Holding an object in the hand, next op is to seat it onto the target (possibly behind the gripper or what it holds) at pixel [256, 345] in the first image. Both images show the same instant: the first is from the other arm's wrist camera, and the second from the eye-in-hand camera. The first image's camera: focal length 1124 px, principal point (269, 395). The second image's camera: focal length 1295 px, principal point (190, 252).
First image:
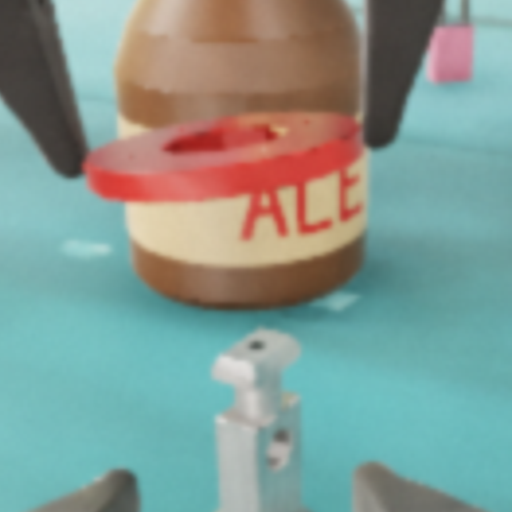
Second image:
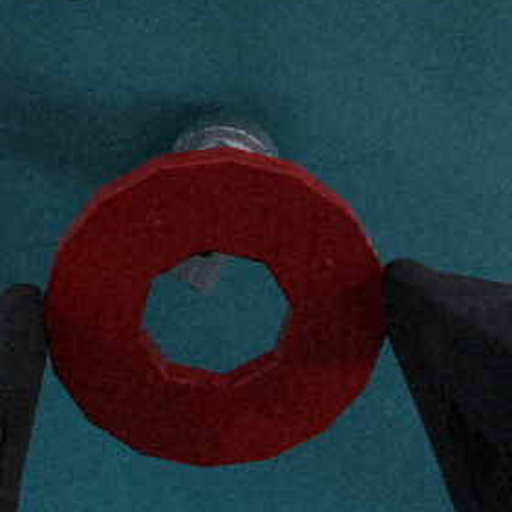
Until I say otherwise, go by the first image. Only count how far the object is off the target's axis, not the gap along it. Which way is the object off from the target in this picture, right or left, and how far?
Left, 3.8 mm
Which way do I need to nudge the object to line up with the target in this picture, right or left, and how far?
Right, 3.8 mm
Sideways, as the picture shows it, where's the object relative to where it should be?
Too far left
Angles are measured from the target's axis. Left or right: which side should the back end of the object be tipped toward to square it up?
Right
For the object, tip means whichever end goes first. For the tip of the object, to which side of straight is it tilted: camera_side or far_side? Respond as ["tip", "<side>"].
["tip", "camera_side"]
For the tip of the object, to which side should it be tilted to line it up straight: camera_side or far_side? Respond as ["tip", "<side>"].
["tip", "far_side"]
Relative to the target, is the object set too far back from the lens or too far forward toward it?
Too far forward toward the lens, 2.1 mm.
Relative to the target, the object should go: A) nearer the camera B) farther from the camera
B
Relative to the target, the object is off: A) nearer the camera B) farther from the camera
A
